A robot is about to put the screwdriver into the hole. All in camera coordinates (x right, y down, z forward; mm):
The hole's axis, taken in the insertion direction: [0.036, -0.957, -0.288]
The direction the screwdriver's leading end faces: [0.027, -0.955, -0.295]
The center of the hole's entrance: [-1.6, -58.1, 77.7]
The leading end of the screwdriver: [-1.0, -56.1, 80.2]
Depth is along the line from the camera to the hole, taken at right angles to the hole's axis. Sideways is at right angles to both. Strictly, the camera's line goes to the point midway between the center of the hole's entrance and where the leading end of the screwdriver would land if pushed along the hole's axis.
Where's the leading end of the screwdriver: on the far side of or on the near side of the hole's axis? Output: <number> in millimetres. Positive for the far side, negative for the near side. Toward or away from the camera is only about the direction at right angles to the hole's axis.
1.8
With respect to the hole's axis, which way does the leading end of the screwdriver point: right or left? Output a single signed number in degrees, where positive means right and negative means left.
-1
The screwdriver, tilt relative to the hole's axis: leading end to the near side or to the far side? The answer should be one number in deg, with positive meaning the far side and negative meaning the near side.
0
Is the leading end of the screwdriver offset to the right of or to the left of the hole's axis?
Right
